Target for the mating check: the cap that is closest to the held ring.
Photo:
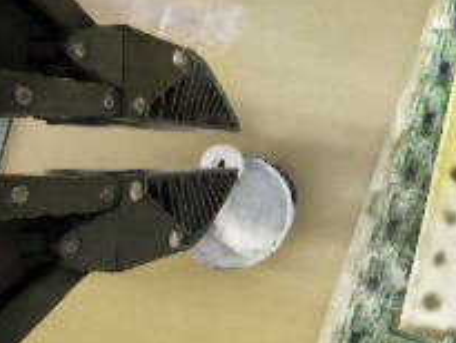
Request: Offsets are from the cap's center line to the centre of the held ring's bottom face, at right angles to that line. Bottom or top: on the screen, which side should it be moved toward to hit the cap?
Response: bottom
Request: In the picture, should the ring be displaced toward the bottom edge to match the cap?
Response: Yes
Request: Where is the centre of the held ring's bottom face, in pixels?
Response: (224, 166)
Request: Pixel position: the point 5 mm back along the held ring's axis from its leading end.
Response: (218, 164)
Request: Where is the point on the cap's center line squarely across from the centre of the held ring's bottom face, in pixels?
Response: (224, 210)
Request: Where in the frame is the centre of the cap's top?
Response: (229, 210)
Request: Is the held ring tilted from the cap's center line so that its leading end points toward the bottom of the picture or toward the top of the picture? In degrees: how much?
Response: Can't tell exactly from this view: somewhere between 22° up and 18° down. I'd look again from closer, or from another side.
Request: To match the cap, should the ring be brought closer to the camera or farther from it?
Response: Closer
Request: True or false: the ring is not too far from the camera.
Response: False
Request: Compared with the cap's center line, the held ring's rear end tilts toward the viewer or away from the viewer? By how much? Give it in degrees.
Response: Can't tell exactly from this view: somewhere between 13° toward and 27° away. I'd look again from closer, or from another side.
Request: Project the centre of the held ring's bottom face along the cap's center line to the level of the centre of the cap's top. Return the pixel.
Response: (229, 167)
